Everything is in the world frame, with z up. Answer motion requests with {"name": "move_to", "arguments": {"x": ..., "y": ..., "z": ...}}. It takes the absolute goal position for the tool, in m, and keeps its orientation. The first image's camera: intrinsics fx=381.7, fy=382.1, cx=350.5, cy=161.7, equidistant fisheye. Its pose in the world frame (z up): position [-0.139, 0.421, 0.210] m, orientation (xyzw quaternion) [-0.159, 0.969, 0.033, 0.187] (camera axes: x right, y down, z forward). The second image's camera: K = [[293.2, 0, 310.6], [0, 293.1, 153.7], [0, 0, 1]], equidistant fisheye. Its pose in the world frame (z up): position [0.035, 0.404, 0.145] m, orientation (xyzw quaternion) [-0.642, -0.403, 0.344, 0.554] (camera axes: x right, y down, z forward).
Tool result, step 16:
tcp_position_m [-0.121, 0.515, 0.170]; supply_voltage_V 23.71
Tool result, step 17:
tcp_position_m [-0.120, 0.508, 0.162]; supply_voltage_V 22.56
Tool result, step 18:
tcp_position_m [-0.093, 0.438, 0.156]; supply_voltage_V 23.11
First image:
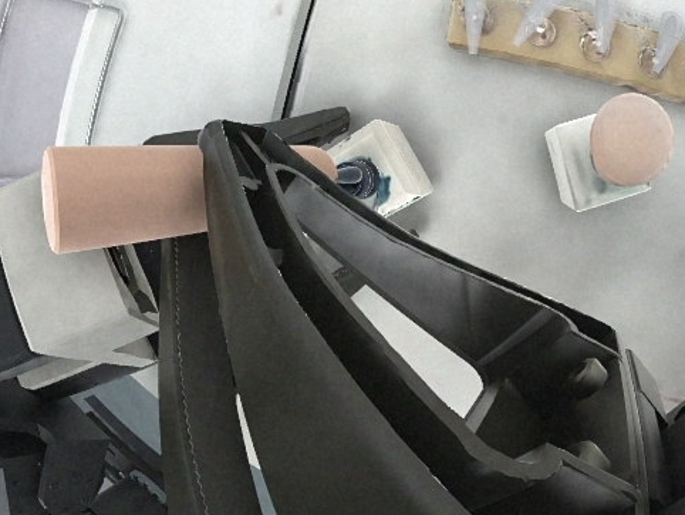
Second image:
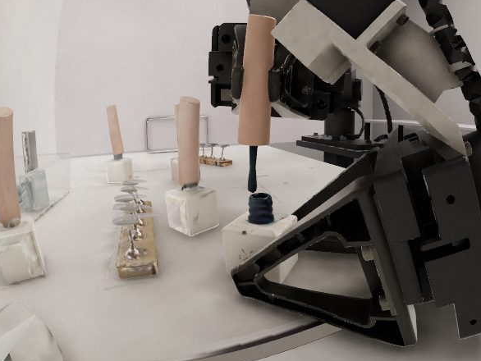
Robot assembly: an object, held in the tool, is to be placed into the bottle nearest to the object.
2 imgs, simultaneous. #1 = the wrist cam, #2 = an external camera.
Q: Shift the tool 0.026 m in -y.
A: {"name": "move_to", "arguments": {"x": -0.093, "y": 0.412, "z": 0.156}}
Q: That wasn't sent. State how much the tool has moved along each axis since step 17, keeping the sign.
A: [0.027, -0.070, -0.006]
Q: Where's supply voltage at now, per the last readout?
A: 23.11 V
